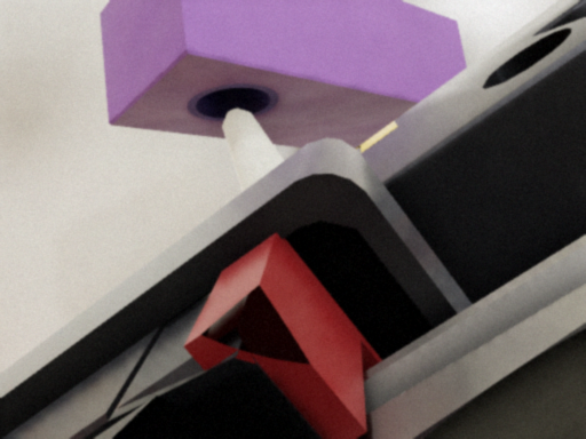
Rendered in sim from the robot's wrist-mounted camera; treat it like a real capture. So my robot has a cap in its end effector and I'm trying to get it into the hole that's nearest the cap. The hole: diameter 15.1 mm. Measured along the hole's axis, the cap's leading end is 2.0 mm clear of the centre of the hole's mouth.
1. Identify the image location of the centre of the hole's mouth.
(233, 103)
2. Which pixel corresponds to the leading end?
(233, 112)
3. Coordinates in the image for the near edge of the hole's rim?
(231, 88)
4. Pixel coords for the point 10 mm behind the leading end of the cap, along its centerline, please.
(253, 154)
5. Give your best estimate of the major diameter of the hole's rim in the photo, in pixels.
75 px
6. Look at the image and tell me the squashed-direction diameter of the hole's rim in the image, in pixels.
30 px
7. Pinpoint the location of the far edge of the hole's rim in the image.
(235, 117)
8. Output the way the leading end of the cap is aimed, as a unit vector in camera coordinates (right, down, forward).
[-0.43, -0.87, 0.23]
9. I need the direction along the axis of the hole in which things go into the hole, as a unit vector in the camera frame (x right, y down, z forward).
[-0.14, -0.97, 0.20]
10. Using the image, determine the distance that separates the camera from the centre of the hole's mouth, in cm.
12.5 cm
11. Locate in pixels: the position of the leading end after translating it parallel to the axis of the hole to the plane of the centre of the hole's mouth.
(231, 103)
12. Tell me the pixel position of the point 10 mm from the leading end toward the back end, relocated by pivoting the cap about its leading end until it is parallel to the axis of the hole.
(238, 159)
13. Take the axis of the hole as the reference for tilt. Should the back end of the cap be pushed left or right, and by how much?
Left, 17.7°
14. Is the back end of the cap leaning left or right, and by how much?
Right, 17.7°
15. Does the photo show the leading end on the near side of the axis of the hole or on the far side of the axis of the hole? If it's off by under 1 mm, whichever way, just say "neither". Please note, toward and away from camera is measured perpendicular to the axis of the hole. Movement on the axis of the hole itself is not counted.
neither
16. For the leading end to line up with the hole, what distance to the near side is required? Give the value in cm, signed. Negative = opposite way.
-0.03
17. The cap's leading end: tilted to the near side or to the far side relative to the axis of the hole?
far side
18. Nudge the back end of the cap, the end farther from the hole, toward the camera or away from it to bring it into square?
Away from it
